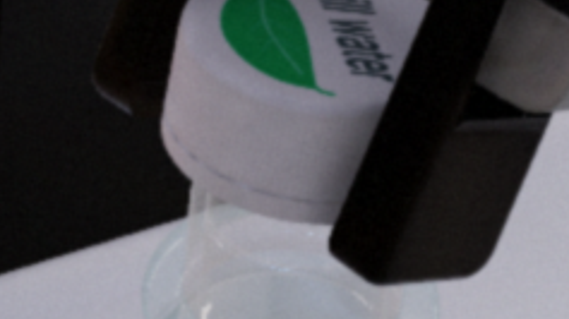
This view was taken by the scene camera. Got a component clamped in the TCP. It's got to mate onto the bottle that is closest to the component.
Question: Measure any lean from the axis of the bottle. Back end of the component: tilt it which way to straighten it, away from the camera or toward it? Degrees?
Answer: Toward the camera, 9°
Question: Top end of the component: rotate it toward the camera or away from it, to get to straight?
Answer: Toward
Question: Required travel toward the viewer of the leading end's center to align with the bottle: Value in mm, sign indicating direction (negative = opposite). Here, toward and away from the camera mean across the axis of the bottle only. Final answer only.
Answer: 1.8
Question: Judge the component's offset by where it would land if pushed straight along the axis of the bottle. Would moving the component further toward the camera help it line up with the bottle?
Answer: Yes
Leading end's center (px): (304, 144)
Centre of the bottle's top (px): (301, 198)
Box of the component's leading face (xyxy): [161, 64, 447, 226]
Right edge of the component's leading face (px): (447, 163)
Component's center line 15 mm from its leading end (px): (321, 33)
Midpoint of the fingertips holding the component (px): (281, 185)
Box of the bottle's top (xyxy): [190, 124, 411, 274]
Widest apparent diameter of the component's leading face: 289 px
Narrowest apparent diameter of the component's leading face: 157 px
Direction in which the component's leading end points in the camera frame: [-0.14, 0.81, 0.58]
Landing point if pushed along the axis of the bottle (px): (300, 187)
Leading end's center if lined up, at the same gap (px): (305, 154)
